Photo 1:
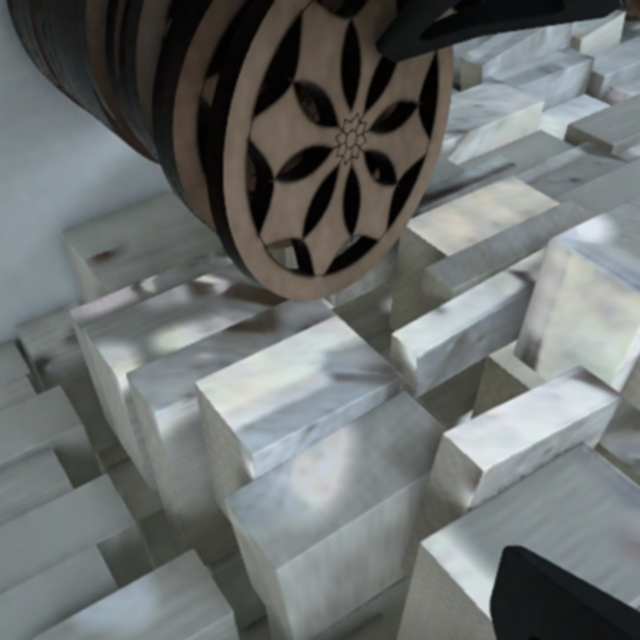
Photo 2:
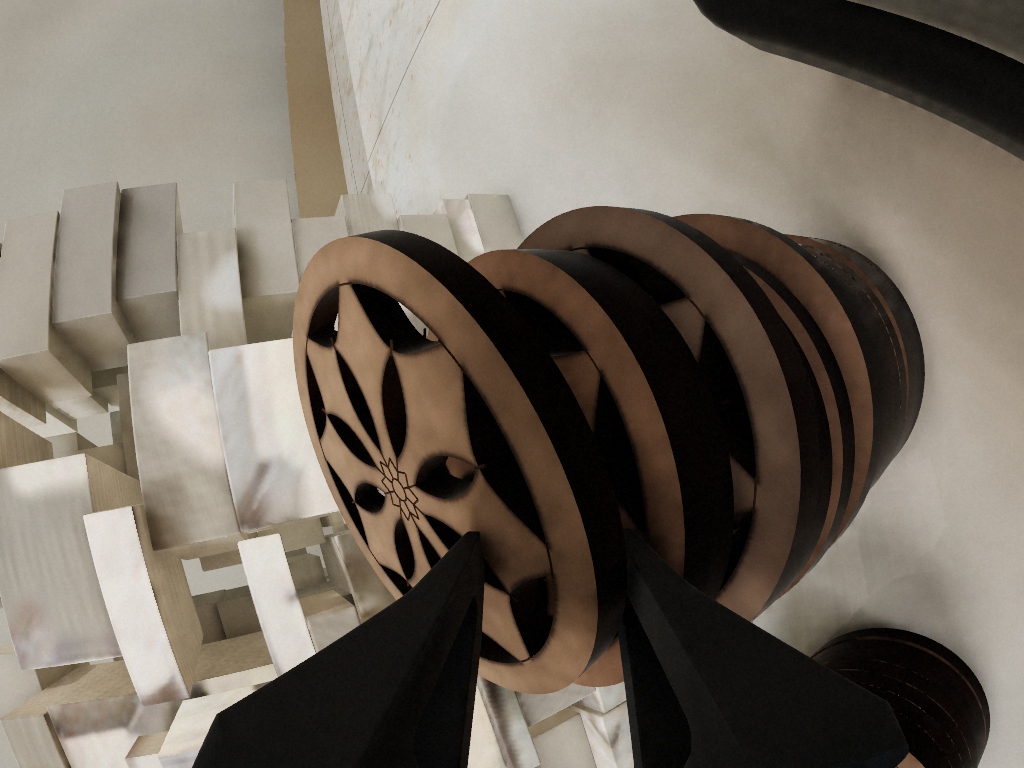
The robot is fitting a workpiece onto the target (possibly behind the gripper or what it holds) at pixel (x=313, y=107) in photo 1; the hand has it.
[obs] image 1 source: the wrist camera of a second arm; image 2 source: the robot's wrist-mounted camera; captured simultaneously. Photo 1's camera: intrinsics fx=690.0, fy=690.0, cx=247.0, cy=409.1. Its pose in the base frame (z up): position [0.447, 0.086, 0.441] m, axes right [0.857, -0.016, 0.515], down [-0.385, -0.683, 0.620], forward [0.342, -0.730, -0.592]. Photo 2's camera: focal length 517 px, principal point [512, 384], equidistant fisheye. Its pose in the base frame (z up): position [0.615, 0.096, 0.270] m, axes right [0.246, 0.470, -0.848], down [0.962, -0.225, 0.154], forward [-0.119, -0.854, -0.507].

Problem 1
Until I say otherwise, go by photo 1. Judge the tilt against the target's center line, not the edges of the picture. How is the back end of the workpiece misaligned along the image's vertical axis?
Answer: Tilted up
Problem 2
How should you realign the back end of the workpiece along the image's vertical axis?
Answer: Tilt it down
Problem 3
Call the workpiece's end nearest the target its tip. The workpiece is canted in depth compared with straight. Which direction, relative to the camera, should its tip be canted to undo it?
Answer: Away from the camera
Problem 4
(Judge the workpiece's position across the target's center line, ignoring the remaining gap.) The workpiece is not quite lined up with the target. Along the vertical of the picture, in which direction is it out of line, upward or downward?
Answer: Downward
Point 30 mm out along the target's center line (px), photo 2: [417, 505]
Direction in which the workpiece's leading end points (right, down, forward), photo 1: [-0.68, -0.44, 0.59]
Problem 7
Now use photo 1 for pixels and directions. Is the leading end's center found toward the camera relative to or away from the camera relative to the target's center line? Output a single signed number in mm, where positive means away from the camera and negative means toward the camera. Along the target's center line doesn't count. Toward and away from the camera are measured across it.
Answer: -6
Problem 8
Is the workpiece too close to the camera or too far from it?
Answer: Too close
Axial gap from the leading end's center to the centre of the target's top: 25 mm
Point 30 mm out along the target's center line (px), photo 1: [355, 133]
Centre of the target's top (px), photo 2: [509, 480]
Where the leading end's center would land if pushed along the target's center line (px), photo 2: [503, 456]
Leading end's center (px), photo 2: [427, 475]
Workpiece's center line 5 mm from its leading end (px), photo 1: [342, 136]
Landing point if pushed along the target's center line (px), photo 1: [299, 112]
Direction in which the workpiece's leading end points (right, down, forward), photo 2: [0.72, -0.32, 0.62]
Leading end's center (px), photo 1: [333, 134]
